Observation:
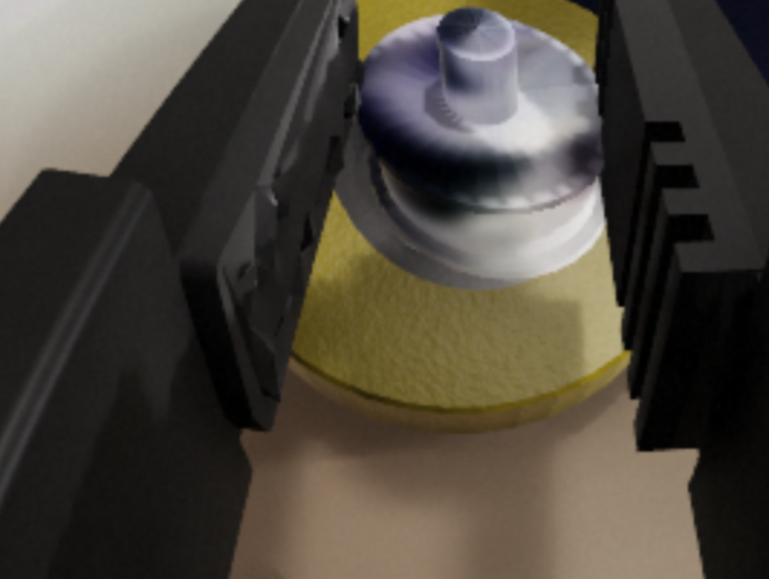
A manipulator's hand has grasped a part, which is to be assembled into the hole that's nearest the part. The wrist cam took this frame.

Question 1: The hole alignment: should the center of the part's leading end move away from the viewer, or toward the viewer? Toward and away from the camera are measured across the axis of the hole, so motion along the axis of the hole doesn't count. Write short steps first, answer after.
Bottom at (487, 172), hole at (456, 159)
Gap along the axis ≈ 23.3 mm
Pushed straight in, it lands at (479, 267)
Its miss has a component of 106.5 px toward the viewer
Scale that way ≈ 7.25 px/mm
Offset = 106.5 / 7.25 = 14.7 mm
Final answer: Away
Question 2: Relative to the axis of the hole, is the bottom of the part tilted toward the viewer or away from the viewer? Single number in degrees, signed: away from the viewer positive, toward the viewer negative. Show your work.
Bottom at (487, 172)
10 mm back along its center line: (486, 96)
If it were straight, that would be at (492, 113)
The difference has a component of 18.6 px away from the viewer
At about 9.9 px/mm, that's 18.6 / 9.9 = 1.9 mm
Its upper end leans asin(1.9 / 10) = 11° that way, so its bottom points toward the viewer
Final answer: -11
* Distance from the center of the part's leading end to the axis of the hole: 15.1 mm
